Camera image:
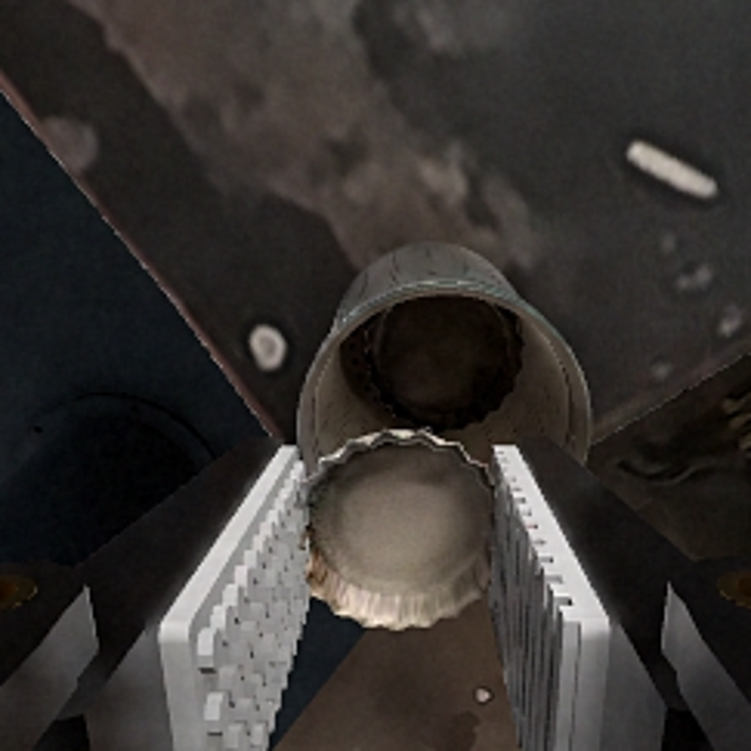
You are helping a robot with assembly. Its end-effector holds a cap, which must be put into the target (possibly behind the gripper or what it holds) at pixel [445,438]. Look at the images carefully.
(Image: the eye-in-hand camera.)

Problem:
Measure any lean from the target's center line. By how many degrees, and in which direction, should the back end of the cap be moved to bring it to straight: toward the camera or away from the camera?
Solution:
5°, toward the camera

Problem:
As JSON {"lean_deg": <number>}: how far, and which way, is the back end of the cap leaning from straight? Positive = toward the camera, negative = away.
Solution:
{"lean_deg": -5}

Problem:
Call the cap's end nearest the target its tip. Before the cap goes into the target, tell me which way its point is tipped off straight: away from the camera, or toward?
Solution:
Toward

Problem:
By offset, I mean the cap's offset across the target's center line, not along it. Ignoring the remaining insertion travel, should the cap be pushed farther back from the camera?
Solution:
No.

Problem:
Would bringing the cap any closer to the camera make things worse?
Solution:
No

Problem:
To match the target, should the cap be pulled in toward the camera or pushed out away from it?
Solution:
Pulled in

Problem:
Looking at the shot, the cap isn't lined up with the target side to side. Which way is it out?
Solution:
Left
